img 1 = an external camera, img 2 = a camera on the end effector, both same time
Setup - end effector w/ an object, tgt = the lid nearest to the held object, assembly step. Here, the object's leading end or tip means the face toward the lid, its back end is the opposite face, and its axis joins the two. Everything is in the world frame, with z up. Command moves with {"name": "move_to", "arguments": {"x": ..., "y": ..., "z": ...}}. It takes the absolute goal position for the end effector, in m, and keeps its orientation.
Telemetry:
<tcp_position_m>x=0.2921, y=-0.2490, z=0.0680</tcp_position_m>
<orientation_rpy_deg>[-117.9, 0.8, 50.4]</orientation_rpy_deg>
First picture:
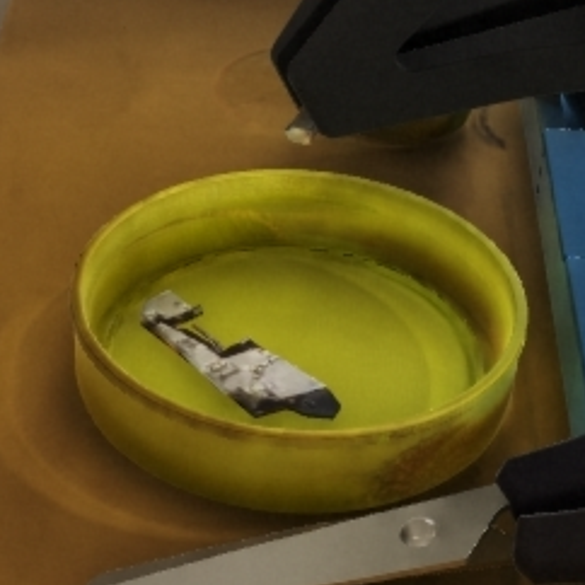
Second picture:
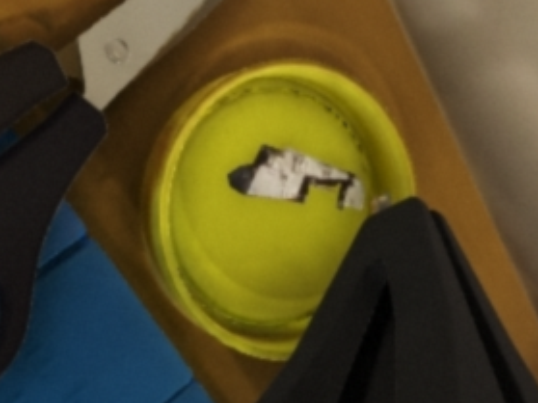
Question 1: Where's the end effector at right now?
x=0.2921, y=-0.2490, z=0.0680
